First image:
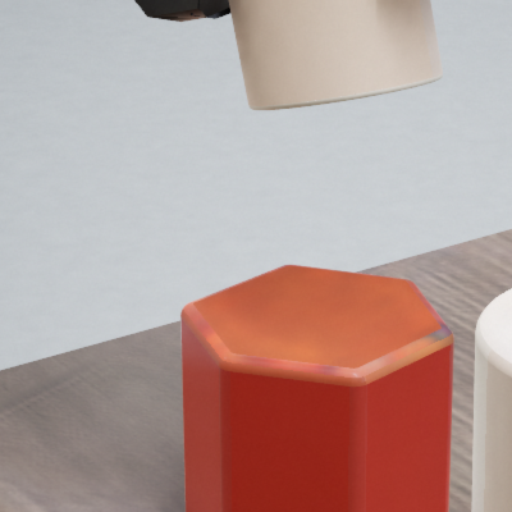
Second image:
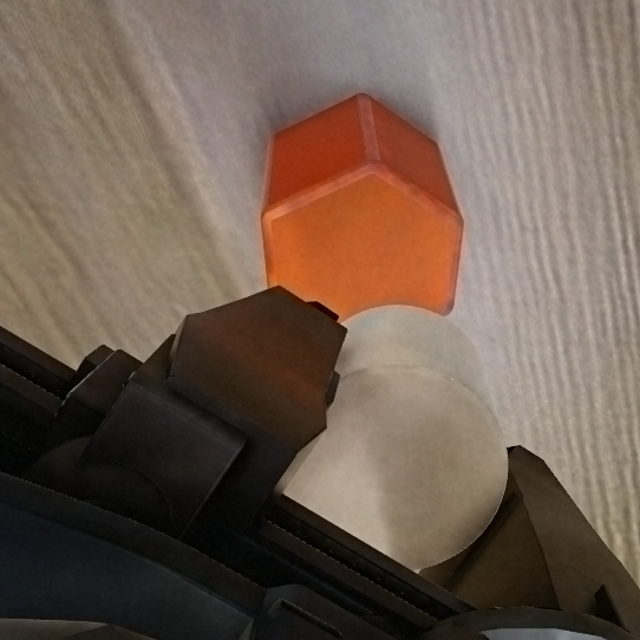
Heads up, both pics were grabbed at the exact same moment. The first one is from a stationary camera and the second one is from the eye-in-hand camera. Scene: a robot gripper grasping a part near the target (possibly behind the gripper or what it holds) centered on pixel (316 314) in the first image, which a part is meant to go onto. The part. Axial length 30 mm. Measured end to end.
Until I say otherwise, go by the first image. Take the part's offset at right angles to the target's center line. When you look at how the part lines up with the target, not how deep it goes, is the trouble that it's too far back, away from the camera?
No
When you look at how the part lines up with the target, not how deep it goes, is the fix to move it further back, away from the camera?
Yes
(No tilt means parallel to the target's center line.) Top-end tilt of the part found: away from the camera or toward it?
The top end is tilted 15° away from the camera.
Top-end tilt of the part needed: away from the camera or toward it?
The top end needs tilting 15° toward the camera.
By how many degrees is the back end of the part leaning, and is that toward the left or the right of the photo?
10°, toward the left.
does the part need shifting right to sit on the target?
no
